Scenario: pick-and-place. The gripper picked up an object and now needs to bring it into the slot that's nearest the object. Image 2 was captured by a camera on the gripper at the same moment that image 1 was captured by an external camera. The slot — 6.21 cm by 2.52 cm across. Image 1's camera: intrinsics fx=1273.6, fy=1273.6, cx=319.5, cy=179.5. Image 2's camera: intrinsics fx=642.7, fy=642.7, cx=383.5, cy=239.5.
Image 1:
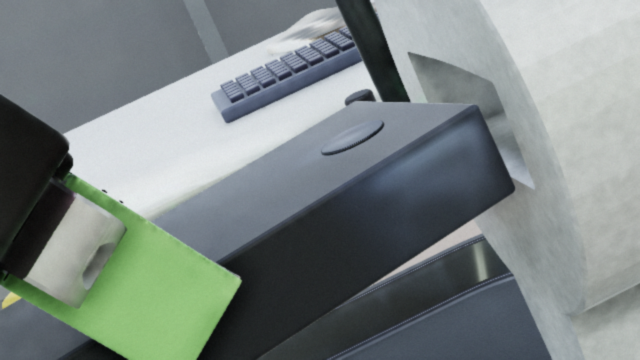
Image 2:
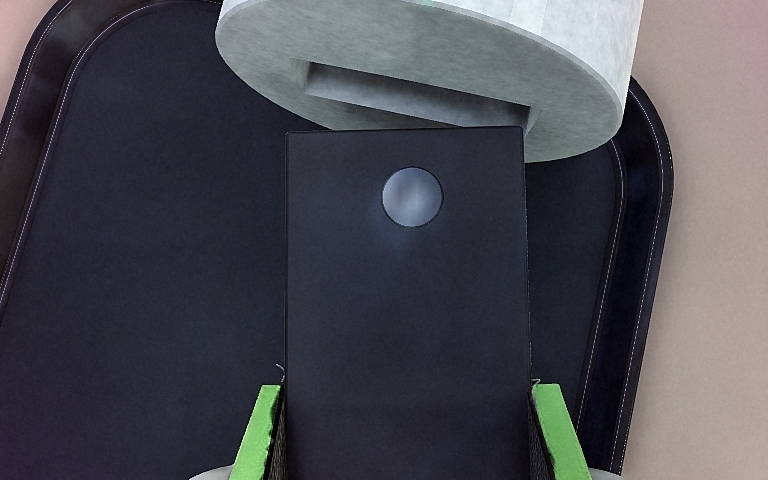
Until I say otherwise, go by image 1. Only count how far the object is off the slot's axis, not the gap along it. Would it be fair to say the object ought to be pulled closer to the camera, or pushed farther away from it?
pulled
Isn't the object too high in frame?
No
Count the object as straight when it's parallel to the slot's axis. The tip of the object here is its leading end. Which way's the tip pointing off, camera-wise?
Away from the camera.
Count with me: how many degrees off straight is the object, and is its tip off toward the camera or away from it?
12.4 degrees, away from the camera.
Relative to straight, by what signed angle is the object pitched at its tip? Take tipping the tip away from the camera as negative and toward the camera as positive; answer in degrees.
-12.4°
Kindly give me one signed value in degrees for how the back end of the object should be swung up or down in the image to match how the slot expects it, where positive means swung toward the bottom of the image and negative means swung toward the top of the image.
-5.3°
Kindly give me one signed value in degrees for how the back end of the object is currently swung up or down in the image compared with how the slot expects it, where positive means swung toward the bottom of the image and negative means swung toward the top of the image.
+5.3°
